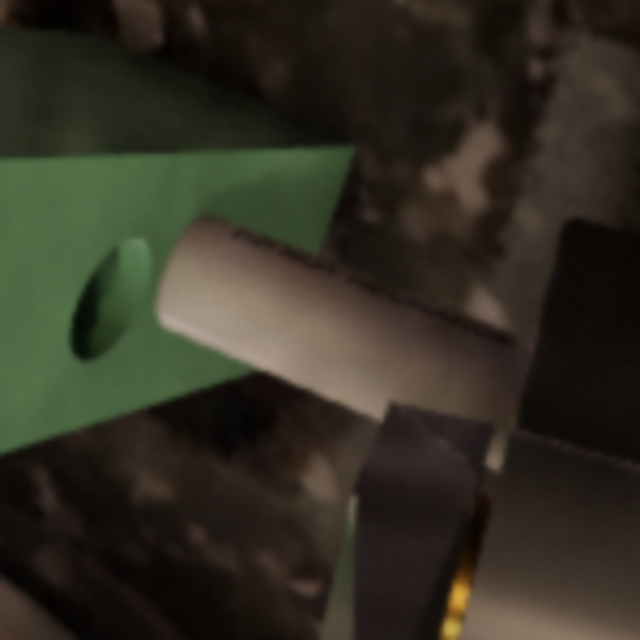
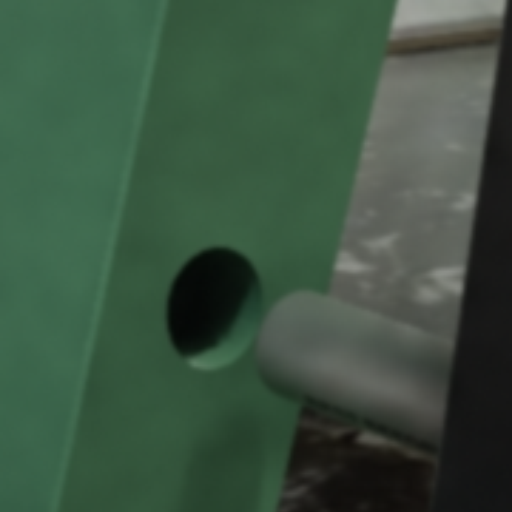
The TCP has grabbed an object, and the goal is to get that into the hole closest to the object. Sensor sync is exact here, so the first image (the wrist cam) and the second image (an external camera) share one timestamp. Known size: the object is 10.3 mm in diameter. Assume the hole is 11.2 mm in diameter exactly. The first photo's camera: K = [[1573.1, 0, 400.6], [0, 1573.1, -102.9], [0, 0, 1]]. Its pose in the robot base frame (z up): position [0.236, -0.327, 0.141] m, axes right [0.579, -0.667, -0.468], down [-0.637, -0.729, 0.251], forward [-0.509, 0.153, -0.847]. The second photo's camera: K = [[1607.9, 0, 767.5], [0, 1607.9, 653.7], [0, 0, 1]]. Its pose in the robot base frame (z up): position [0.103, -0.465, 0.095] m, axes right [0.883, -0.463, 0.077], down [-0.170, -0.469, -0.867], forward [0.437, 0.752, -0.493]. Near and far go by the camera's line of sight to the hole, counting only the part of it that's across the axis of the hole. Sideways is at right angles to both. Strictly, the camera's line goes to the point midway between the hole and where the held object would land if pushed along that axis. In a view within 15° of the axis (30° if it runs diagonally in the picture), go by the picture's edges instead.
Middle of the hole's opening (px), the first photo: (111, 299)
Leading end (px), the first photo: (183, 268)
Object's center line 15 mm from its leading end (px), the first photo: (335, 331)
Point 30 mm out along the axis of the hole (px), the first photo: (410, 450)
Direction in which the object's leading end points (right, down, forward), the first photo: [-0.90, -0.27, 0.35]
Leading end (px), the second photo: (290, 342)
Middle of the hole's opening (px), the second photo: (216, 308)
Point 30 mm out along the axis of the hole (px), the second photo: (466, 388)
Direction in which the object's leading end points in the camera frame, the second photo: [-0.86, -0.35, 0.38]
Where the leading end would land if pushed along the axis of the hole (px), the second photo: (252, 329)
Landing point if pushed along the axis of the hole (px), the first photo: (137, 245)
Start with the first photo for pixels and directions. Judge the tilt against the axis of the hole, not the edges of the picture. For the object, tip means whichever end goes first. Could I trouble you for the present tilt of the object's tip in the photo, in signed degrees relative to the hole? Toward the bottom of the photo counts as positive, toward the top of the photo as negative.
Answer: +3°
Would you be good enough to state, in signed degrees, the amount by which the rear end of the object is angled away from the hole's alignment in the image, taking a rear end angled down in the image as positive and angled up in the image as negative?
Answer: -3°
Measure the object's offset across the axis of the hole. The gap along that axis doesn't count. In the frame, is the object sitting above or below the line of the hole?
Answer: Above
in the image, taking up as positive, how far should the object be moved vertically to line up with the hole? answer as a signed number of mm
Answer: -5 mm
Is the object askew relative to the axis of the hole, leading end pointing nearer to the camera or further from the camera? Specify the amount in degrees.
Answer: 2° nearer
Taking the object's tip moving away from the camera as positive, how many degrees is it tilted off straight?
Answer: -2°
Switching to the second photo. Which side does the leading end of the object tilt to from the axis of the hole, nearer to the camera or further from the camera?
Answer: Nearer
